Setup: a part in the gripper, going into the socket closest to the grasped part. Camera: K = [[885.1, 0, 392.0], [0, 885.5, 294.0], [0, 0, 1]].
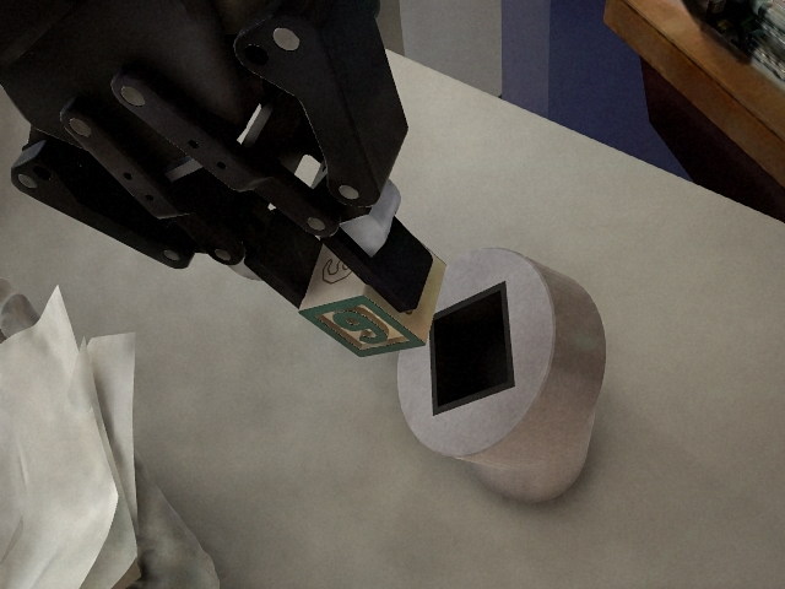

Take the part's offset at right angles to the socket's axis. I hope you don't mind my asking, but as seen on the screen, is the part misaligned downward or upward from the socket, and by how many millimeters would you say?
Upward, 4 mm
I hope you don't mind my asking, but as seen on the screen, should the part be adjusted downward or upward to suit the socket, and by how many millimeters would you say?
Downward, 4 mm
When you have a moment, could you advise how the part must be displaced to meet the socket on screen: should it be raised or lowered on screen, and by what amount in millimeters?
Lowered, 4 mm
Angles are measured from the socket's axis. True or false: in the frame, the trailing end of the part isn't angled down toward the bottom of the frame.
True
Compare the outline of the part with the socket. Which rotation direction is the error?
Clockwise
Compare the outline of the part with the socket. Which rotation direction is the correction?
Counterclockwise
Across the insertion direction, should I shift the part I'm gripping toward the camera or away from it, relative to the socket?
I should shift it toward the camera.
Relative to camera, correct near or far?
Near
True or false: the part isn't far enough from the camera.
False
